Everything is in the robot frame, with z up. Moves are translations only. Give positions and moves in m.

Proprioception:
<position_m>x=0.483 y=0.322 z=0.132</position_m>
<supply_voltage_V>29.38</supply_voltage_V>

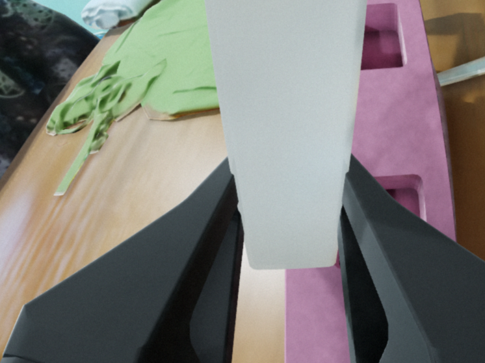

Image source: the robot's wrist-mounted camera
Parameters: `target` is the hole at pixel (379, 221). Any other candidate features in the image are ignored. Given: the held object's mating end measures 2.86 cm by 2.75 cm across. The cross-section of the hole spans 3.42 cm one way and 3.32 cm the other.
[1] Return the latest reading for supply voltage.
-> 29.38 V
